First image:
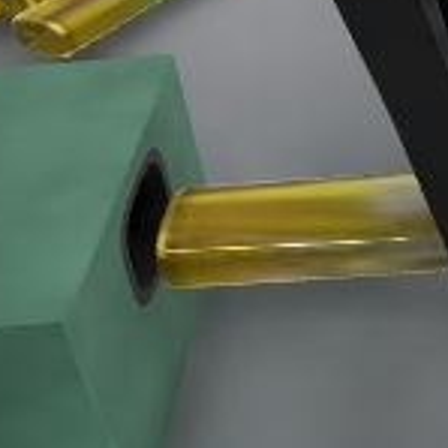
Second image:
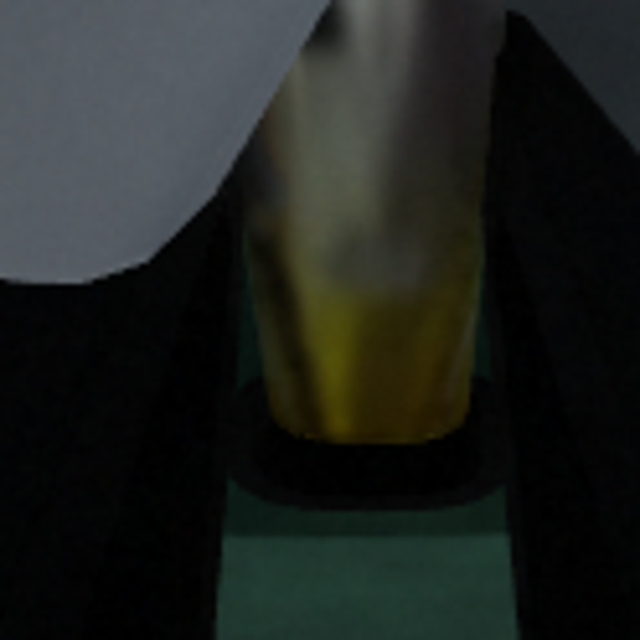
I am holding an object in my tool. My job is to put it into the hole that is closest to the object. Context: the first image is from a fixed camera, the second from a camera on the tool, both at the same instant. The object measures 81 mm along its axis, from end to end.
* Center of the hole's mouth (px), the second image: (369, 436)
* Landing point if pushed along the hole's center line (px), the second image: (370, 415)
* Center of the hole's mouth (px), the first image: (149, 224)
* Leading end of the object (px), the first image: (168, 237)
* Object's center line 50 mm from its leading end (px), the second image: (361, 150)
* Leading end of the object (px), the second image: (369, 405)
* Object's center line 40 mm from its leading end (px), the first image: (411, 220)

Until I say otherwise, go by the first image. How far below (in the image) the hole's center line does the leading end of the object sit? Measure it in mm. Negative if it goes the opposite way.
2

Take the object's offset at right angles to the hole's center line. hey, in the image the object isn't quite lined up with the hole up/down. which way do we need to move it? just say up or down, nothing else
up
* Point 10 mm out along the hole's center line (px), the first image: (210, 220)
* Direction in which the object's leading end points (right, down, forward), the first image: [-1.00, 0.06, 0.07]
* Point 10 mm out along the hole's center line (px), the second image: (366, 398)
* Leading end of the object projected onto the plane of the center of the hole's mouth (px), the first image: (153, 238)

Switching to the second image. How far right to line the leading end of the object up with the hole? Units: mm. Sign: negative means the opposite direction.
0
